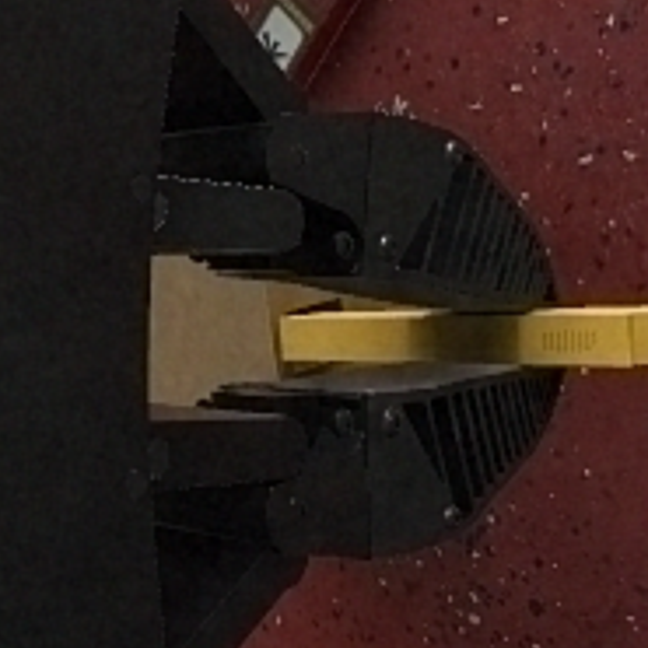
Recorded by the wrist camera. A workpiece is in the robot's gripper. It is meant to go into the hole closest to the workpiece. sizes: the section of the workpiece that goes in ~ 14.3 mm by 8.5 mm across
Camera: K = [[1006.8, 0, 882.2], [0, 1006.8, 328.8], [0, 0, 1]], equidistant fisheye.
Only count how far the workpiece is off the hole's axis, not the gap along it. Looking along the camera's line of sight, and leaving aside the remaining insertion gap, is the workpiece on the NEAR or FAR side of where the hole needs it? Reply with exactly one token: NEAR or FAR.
NEAR

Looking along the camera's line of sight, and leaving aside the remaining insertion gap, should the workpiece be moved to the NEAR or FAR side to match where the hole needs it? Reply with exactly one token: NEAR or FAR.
FAR

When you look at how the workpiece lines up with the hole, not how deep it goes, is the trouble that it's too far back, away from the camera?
No

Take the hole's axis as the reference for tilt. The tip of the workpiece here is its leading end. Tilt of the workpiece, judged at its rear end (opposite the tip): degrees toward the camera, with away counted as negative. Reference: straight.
6°
